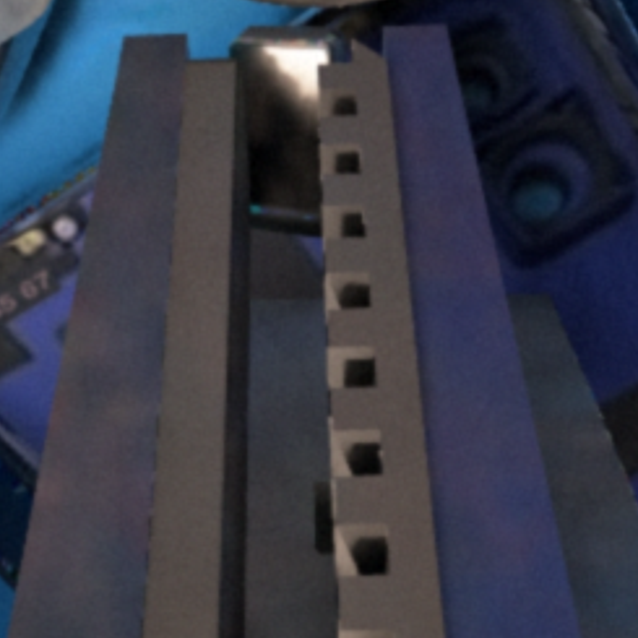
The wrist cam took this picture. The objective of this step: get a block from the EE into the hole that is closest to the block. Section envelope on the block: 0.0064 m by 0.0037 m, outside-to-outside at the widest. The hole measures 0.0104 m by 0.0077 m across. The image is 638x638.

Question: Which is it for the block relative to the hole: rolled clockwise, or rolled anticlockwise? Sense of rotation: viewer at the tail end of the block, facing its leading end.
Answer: clockwise

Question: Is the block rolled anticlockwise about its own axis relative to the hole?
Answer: no

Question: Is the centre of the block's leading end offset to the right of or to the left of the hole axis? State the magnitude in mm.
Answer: left, 5.8 mm

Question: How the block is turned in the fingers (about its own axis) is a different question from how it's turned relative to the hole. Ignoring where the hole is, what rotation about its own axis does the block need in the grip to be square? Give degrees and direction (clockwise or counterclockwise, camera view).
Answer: 13° counterclockwise

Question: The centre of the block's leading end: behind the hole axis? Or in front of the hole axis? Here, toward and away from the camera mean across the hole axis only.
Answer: in front
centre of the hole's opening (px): [385, 514]
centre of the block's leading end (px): [293, 225]
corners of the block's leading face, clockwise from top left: [253, 210], [348, 217], [336, 242], [237, 234]
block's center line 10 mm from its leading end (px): [289, 75]
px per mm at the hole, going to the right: 13.8
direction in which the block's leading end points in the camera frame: [0.02, 0.94, 0.34]
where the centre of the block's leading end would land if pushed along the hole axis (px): [304, 534]
